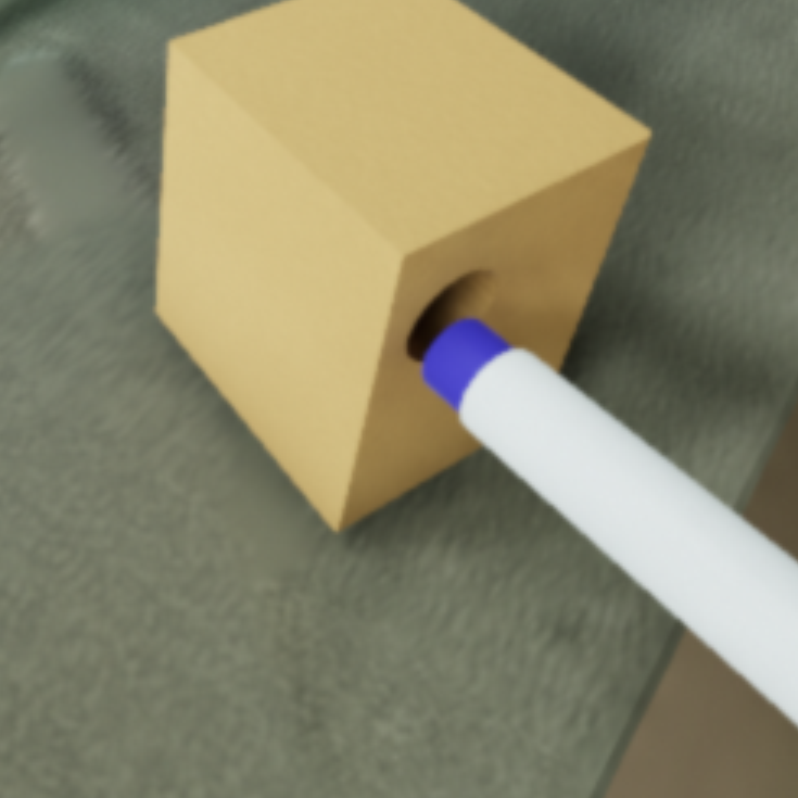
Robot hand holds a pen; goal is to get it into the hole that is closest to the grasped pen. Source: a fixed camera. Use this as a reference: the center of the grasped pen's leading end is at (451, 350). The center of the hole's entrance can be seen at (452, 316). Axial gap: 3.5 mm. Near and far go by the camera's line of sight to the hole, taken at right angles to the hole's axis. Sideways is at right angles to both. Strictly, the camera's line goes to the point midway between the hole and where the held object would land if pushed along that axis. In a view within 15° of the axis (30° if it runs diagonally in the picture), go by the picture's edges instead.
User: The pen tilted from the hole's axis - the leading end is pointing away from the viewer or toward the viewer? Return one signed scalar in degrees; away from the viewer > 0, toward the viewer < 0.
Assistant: 6
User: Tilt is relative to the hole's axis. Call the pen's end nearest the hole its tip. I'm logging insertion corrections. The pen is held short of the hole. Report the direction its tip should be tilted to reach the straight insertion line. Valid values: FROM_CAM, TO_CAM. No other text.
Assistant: TO_CAM
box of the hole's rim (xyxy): [406, 268, 497, 361]
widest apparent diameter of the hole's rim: 121 px
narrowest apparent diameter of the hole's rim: 50 px
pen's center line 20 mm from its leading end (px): (569, 450)
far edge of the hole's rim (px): (469, 333)
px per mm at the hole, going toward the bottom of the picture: 7.3
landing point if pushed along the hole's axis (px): (433, 333)
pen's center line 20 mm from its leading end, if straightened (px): (567, 461)
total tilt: 7°
